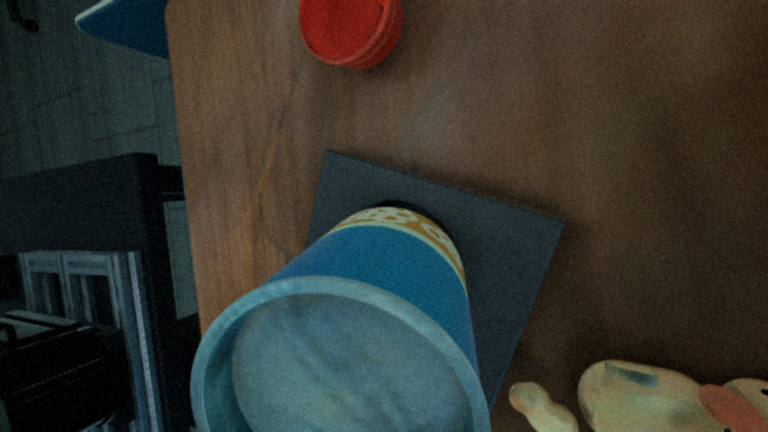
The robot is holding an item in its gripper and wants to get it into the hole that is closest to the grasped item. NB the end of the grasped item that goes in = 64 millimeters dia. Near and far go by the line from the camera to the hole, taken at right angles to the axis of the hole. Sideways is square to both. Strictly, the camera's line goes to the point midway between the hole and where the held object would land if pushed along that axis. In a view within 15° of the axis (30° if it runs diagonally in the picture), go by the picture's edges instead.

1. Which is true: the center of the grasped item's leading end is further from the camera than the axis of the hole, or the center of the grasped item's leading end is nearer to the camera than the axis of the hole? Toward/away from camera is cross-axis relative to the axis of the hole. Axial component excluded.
nearer
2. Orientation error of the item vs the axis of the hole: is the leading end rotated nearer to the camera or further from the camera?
further
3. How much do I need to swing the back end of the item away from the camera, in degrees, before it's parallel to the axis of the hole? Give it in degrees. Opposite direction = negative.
9
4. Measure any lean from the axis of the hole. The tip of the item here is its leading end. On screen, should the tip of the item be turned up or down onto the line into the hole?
down
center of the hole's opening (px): x=392, y=270
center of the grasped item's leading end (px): x=388, y=279
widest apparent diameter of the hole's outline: 144 px
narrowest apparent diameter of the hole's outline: 125 px
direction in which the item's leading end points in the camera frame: [0.17, -0.21, 0.96]
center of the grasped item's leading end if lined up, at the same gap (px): x=383, y=275
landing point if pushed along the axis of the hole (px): x=397, y=274
